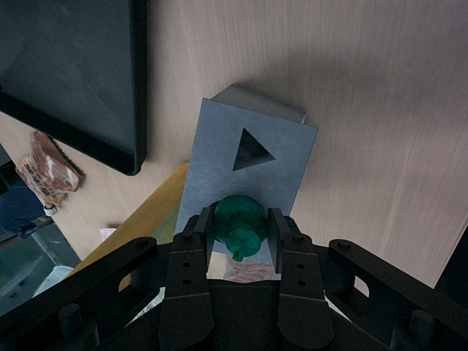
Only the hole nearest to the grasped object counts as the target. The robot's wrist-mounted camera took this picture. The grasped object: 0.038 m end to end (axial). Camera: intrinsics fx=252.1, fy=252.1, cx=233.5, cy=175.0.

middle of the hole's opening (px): (231,222)
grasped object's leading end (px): (240,214)
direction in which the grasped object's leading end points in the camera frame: [-0.01, -0.28, 0.96]
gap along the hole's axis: 0 mm
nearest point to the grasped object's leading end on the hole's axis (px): (231,222)
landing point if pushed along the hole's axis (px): (240,214)

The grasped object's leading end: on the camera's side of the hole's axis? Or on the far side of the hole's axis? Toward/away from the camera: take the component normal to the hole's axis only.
camera's side

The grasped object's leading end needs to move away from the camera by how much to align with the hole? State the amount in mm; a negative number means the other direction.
+6

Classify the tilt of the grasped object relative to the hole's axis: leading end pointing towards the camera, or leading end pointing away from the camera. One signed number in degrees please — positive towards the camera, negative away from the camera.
+1

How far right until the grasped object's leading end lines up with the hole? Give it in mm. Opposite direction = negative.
-6

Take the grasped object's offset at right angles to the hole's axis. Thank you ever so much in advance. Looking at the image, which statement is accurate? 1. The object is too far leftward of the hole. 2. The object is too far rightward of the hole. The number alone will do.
2
